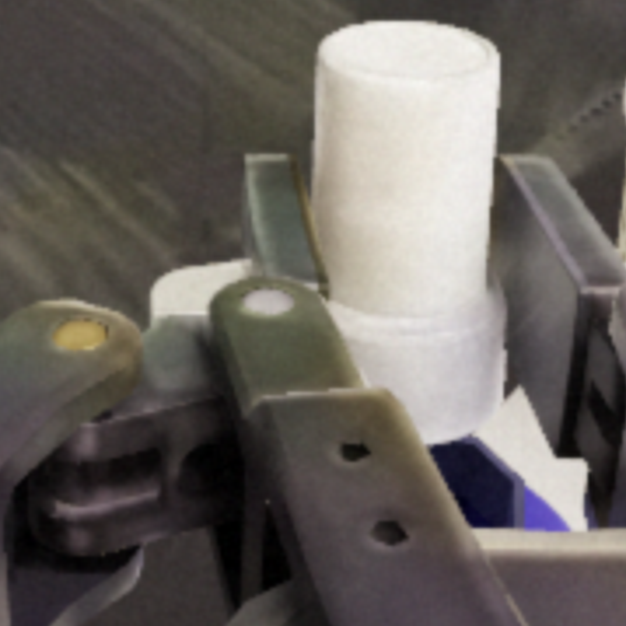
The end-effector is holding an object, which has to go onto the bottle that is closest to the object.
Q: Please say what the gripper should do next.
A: Swing the object's rear end 3.4 degrees to the right and 13.5 degrees toward the viewer, pivoting on its leading end. Shift the object 8.7 mm to the right and 4.0 mm toward the viewer. Then push it straight on.
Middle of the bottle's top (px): (442,493)
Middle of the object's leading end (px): (390,381)
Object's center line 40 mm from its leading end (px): (406,102)
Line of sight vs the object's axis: 56.1 degrees
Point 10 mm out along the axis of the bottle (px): (450,446)
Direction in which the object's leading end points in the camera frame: [0.02, 0.92, 0.38]
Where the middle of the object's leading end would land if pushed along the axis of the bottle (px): (381,458)
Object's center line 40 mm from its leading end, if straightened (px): (418,143)
